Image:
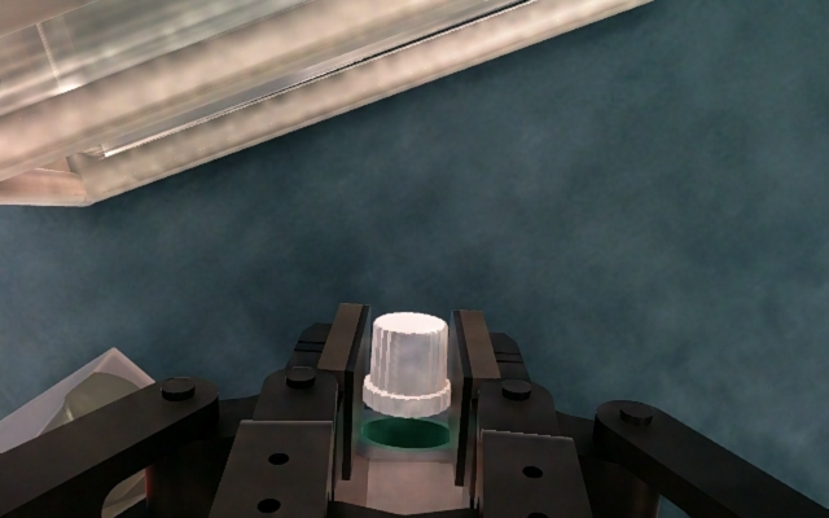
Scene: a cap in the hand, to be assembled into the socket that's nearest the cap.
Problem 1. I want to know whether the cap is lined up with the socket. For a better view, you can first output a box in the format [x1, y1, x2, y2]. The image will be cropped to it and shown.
[280, 278, 520, 518]
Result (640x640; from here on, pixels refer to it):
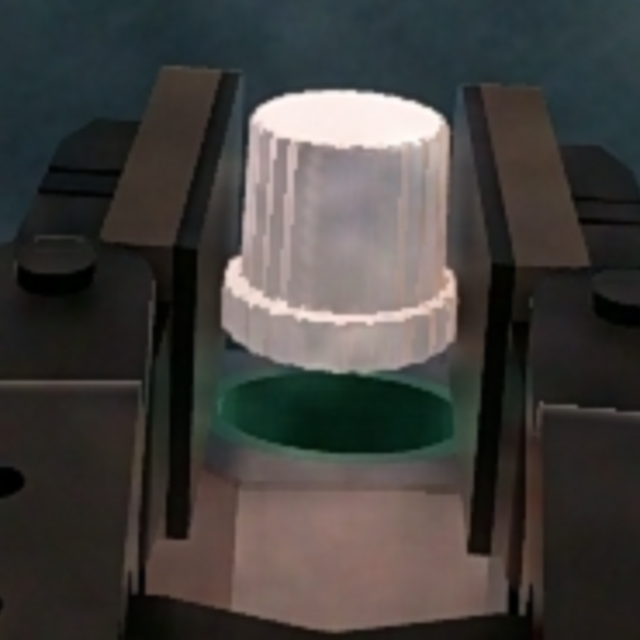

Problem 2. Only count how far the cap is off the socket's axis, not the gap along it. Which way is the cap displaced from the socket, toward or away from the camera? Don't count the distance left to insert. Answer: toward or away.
toward

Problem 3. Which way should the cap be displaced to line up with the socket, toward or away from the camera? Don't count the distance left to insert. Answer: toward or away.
away

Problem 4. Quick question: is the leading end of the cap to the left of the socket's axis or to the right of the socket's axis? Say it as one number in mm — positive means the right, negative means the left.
-0.6

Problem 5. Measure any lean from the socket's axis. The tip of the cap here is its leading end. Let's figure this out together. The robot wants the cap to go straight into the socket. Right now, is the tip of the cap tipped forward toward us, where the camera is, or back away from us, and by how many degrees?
Back away from us, 8 degrees.

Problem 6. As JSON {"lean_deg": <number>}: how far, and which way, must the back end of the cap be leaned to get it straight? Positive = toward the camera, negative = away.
{"lean_deg": -8}
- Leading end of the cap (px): (339, 324)
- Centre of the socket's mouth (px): (340, 411)
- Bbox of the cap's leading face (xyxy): [219, 278, 459, 376]
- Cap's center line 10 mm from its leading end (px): (345, 206)
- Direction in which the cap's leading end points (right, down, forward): [-0.05, 0.98, 0.20]
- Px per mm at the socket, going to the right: 11.9
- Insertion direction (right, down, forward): [-0.07, 1.00, 0.07]
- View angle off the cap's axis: 67°
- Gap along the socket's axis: 8.9 mm
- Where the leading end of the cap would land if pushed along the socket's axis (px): (332, 431)
